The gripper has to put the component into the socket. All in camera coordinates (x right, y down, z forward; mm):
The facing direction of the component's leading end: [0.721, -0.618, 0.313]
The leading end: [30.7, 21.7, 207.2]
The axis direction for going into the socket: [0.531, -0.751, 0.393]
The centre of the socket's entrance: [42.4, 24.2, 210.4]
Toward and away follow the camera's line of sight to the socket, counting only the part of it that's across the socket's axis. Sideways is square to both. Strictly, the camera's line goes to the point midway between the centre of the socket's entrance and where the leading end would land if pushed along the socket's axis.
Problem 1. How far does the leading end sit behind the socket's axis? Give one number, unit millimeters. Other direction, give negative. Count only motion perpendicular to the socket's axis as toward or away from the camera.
-3.6
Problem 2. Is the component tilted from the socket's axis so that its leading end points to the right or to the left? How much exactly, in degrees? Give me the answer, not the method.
14.0° right
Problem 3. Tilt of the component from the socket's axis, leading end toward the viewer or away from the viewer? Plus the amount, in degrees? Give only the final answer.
1.3° toward
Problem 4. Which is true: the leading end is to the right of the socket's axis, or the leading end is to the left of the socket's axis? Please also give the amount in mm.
10.5 mm left
